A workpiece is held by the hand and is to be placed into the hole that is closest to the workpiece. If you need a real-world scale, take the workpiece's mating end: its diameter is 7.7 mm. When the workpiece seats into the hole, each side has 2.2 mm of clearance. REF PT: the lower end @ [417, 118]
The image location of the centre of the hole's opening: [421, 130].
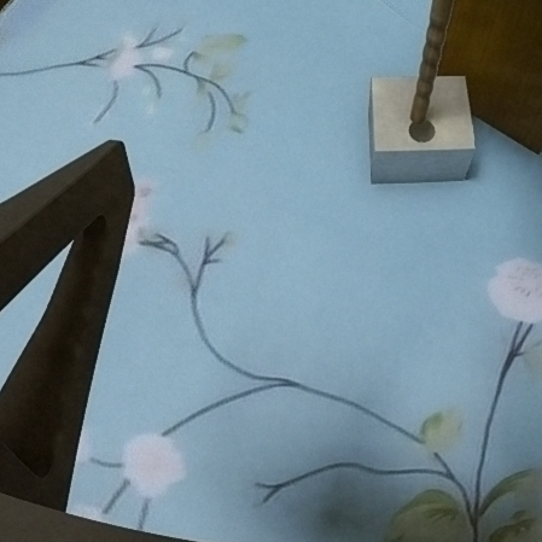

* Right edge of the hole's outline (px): [435, 133]
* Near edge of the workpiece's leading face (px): [416, 125]
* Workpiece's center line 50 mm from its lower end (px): [432, 47]
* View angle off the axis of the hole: 29.8 degrees
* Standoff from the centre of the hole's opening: 1.5 mm
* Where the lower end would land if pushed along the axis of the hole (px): [417, 119]
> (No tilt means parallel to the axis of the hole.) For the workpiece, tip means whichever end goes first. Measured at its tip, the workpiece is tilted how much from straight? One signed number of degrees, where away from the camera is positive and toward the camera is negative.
-3.6°
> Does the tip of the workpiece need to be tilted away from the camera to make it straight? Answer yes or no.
yes
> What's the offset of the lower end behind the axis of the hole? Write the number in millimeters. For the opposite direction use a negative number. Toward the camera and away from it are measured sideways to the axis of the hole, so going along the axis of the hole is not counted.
+5.3
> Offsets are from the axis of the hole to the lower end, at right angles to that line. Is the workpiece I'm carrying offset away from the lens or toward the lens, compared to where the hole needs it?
It's offset away from the lens.
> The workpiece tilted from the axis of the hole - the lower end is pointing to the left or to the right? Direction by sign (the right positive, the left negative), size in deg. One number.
-0.5
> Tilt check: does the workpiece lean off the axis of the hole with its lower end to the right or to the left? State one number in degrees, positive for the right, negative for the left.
-0.5
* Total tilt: 3.6 degrees
